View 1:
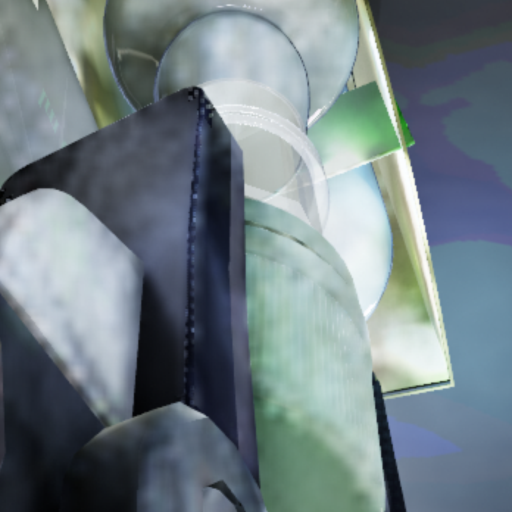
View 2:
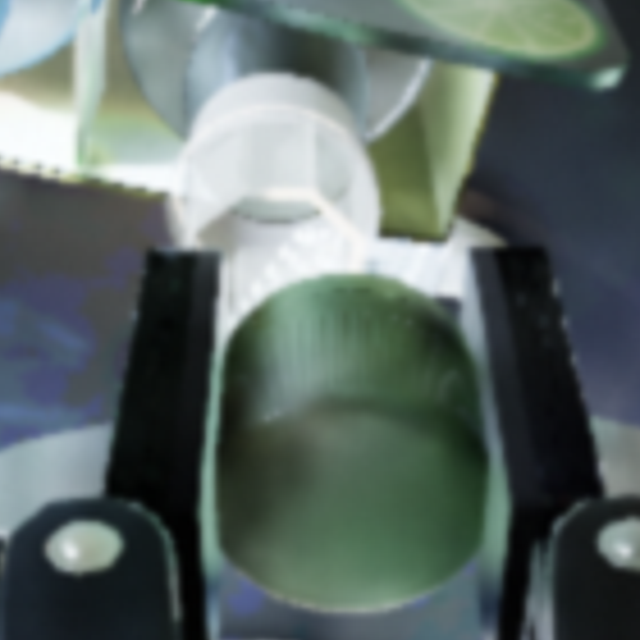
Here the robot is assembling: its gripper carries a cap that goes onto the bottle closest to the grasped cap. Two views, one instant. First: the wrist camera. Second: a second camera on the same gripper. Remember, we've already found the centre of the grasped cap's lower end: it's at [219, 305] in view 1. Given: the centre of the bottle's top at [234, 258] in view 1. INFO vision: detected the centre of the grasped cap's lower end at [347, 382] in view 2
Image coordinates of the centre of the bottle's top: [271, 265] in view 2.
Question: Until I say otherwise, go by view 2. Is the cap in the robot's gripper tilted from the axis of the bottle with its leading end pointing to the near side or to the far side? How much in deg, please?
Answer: far side, 4°
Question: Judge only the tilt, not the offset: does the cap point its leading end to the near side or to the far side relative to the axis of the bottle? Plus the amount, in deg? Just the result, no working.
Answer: far side, 4°
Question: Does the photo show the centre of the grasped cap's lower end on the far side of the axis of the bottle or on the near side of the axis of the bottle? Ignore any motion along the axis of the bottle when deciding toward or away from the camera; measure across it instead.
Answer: far side
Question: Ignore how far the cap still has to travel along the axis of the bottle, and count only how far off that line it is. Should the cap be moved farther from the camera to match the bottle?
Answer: No
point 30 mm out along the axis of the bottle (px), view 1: [239, 497]
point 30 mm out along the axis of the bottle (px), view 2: [264, 451]
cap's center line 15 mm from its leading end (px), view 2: [350, 477]
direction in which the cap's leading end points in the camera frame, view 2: [0.00, -0.32, 0.95]
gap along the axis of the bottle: 17.0 mm
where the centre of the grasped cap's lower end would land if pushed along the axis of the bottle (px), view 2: [343, 284]
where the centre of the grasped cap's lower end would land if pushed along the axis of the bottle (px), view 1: [220, 199]
